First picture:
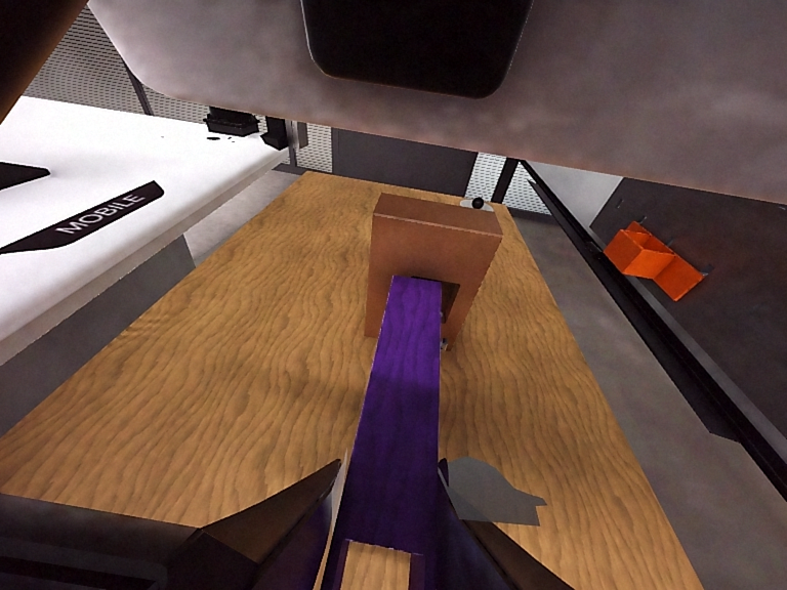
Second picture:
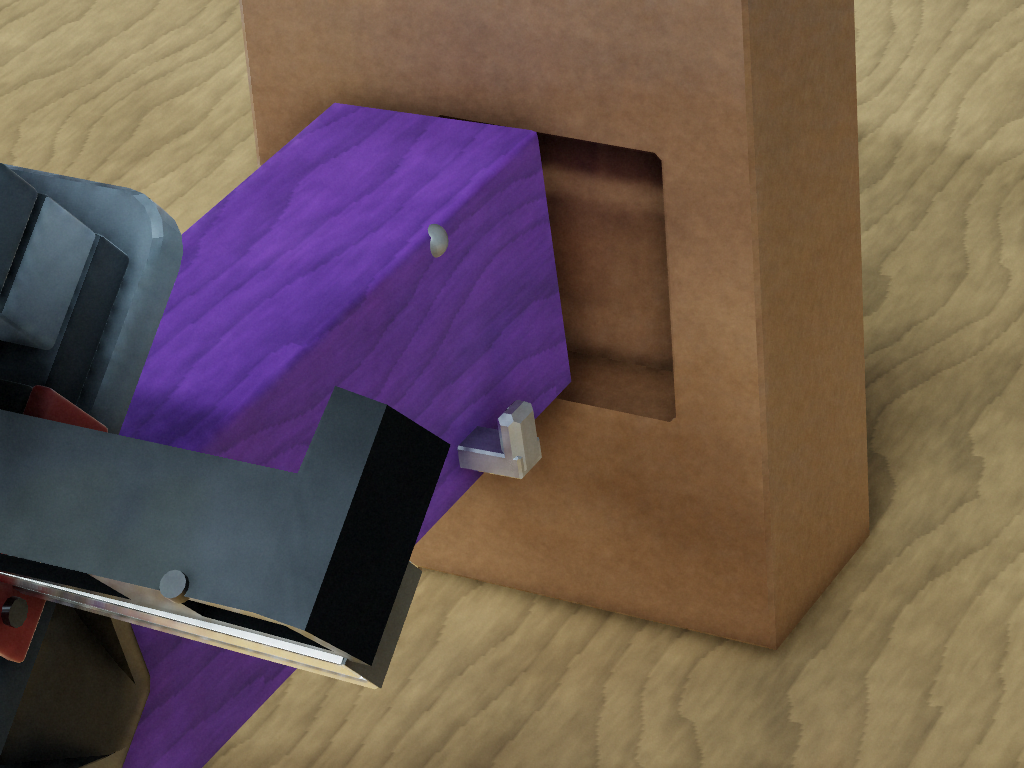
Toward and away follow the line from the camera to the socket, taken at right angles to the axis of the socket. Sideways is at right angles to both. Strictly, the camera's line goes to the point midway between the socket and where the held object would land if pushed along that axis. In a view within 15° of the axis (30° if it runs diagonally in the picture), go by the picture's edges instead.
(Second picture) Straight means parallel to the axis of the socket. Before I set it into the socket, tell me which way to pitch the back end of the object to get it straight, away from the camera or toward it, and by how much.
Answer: Toward the camera by 2°
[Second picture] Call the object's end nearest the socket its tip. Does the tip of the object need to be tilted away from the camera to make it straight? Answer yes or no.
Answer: yes
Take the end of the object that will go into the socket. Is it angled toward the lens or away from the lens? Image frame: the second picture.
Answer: Toward the lens
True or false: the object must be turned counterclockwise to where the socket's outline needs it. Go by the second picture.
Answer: False
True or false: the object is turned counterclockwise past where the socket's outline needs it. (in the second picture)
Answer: True
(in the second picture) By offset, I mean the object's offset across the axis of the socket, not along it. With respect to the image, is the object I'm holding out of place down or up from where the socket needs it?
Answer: up
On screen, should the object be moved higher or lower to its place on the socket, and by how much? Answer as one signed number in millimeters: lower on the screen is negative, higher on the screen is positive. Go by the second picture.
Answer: -10.5 mm
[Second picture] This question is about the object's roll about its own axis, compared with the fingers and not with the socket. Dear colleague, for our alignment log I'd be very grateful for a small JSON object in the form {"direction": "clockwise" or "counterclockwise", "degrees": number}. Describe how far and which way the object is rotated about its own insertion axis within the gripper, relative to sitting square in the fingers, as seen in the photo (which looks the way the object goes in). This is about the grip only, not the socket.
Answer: {"direction": "counterclockwise", "degrees": 3}
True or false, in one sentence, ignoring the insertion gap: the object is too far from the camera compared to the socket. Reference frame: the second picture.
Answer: True, it is too far from the camera.
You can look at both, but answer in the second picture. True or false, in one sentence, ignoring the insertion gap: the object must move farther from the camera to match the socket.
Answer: False, it must not move farther from the camera.
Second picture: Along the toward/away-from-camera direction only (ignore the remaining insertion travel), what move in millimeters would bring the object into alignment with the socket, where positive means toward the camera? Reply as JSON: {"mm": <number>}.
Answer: {"mm": 4.6}
